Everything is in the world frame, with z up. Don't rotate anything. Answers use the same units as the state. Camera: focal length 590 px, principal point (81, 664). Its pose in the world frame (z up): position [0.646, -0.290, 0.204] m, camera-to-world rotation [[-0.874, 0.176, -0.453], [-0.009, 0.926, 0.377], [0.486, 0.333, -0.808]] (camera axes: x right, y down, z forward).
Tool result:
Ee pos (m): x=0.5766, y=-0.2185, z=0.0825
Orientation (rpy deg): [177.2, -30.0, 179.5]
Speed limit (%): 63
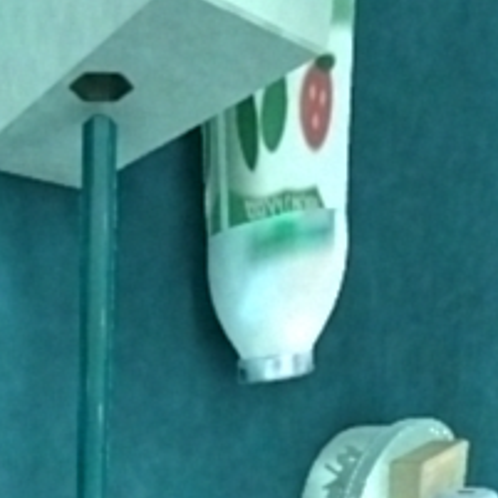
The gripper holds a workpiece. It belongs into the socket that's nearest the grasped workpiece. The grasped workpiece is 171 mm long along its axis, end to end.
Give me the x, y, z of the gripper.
x=0.5766, y=-0.2185, z=0.0825
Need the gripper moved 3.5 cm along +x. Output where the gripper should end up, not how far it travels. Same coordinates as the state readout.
x=0.6116, y=-0.2185, z=0.0825
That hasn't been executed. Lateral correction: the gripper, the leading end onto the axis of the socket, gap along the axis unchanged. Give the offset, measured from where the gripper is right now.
x=0.0026, y=0.0000, z=0.0048
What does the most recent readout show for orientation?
[177.2, -30.0, 179.5]
